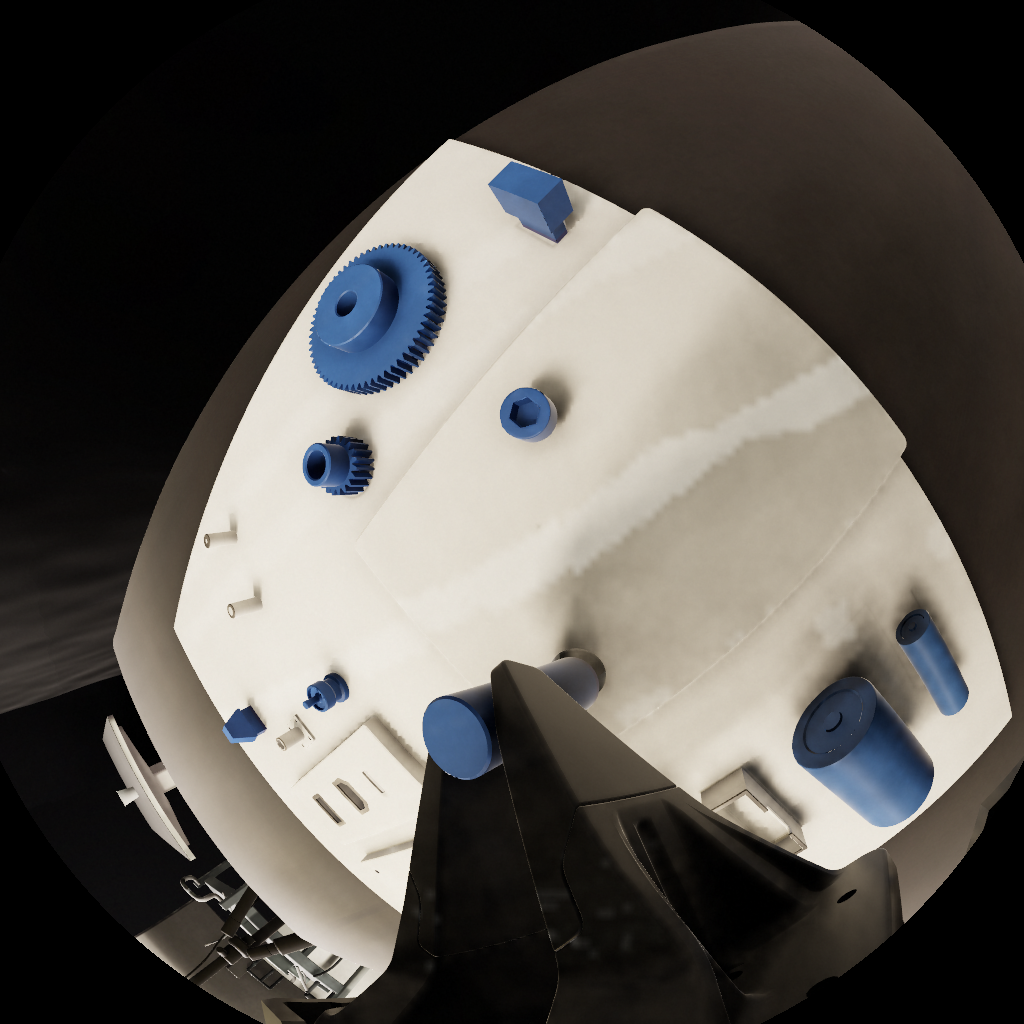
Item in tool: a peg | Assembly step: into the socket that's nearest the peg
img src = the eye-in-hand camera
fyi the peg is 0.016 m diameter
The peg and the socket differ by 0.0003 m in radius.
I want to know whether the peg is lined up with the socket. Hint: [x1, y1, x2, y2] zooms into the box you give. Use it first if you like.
[420, 590, 710, 880]
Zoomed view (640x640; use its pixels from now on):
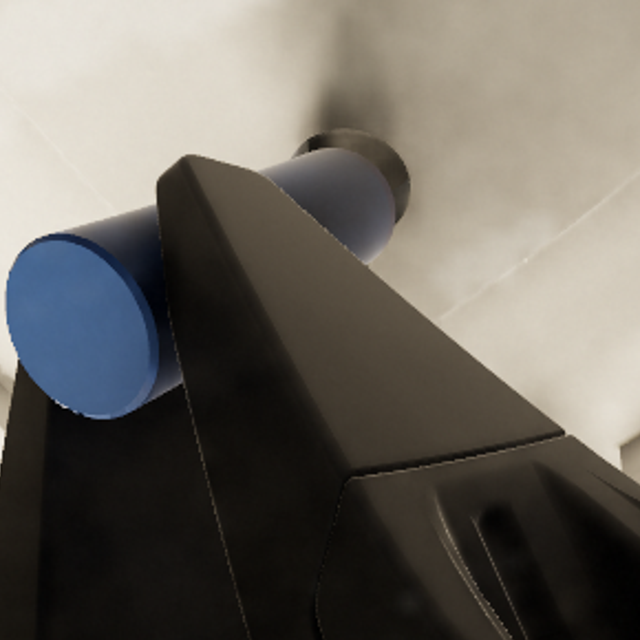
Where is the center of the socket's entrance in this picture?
[346, 187]
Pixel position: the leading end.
[336, 209]
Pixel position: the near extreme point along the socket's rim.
[368, 134]
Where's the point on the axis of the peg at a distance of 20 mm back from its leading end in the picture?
[257, 248]
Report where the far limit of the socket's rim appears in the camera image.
[325, 236]
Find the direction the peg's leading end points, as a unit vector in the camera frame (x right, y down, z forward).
[0.55, 0.17, 0.82]
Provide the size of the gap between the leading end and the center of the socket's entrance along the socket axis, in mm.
7.1
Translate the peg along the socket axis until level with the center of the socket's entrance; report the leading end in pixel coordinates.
[347, 184]
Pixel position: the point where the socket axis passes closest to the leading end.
[336, 211]
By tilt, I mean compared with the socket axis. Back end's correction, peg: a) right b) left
a
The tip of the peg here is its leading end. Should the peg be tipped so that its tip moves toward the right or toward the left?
Its tip should move toward the left.
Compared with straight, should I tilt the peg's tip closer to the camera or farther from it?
Closer to the camera.
